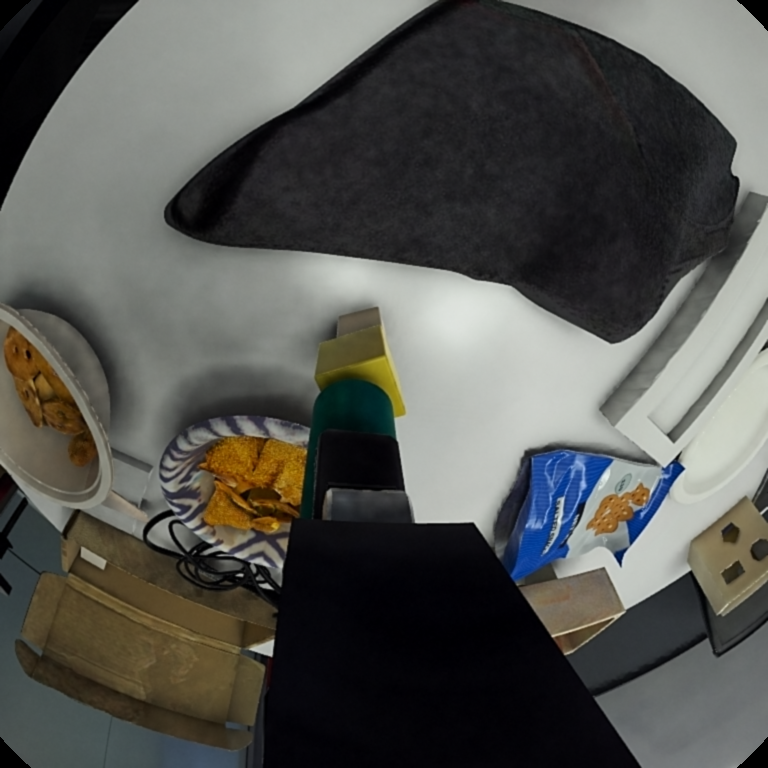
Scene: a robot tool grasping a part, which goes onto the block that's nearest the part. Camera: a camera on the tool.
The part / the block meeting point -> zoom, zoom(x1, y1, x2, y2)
zoom(280, 300, 470, 490)
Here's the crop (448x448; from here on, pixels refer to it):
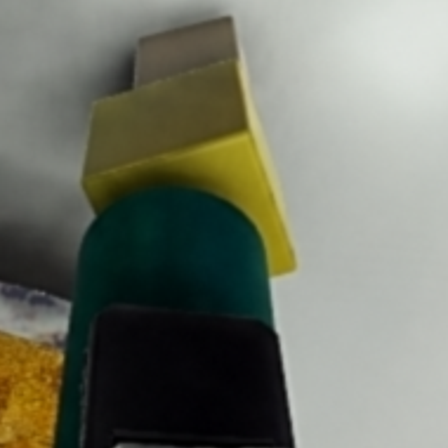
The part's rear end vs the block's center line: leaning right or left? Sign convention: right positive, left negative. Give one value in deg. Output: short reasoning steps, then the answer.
Leading end at [172, 261]
10 mm back along its center line: [173, 304]
If it were straight, that would be at [172, 300]
The difference has a component of 0.9 px right
At about 6.57 px/mm, that's 0.9 / 6.57 = 0.1 mm
Its rear end leans asin(0.1 / 10) = 1° that way, so its leading end points left
Answer: +1
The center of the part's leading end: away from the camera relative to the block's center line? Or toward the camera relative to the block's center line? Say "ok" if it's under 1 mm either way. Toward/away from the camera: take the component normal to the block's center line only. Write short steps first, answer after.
Leading end at [172, 261], block at [192, 229]
Gap along the axis ≈ 7.0 mm
Pushed straight on, it lands at [172, 237]
Its miss has a component of 7.2 px away from the camera
Scale that way ≈ 4.91 px/mm
Offset = 7.2 / 4.91 = 1.5 mm
Answer: away
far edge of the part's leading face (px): [174, 329]
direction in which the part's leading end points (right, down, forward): [-0.08, -0.59, 0.81]
